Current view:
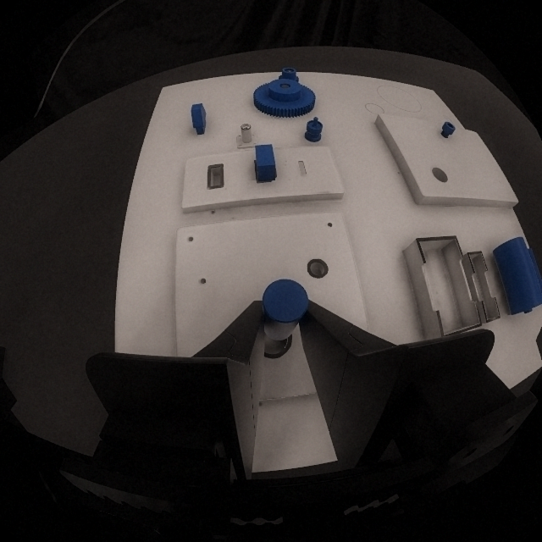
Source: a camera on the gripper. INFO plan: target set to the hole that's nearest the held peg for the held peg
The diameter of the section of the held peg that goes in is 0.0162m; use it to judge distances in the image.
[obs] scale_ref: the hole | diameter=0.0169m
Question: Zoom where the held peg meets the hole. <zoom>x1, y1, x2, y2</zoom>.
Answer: <zoom>200, 270, 310, 380</zoom>
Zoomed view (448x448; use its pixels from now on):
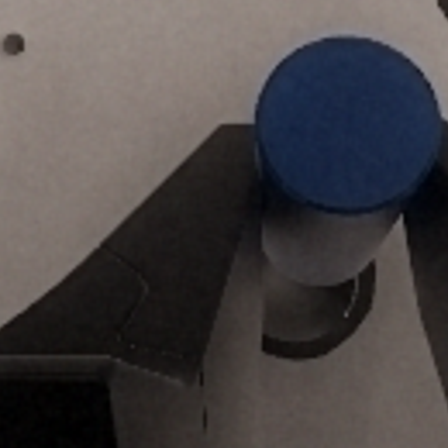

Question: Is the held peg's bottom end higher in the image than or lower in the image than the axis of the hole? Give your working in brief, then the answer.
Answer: Lower end at [320, 225], hole at [295, 278]
Gap along the axis ≈ 5.2 mm
Pushed straight in, it lands at [319, 231]
Its miss has a component of 47.8 px toward the top of the picture
Scale that way ≈ 7.28 px/mm
Offset = 47.8 / 7.28 = 6.6 mm
Answer: higher

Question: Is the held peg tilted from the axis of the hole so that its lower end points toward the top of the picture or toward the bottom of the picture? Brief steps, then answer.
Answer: Lower end at [320, 225]
30 mm back along its center line: [333, 174]
If it were straight, that would be at [329, 186]
The difference has a component of 12.4 px toward the top of the picture
At about 9.5 px/mm, that's 12.4 / 9.5 = 1.3 mm
Its upper end leans asin(1.3 / 30) = 2° that way, so its lower end points toward the bottom of the picture
Answer: down

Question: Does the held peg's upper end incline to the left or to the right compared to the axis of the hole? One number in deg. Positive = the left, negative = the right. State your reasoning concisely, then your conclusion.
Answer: Lower end at [320, 225]
30 mm back along its center line: [333, 174]
If it were straight, that would be at [329, 186]
The difference has a component of 4.4 px to the right
At about 9.69 px/mm, that's 4.4 / 9.69 = 0.5 mm
Its upper end leans asin(0.5 / 30) = 1° that way, so its lower end points to the left
Answer: -1

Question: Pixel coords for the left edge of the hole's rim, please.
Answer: [231, 278]

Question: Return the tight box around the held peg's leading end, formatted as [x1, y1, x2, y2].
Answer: [258, 166, 381, 286]

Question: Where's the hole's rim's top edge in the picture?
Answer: [295, 216]

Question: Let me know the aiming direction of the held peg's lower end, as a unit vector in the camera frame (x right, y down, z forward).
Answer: [-0.02, 0.38, 0.92]

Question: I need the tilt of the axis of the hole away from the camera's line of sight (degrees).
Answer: 5°
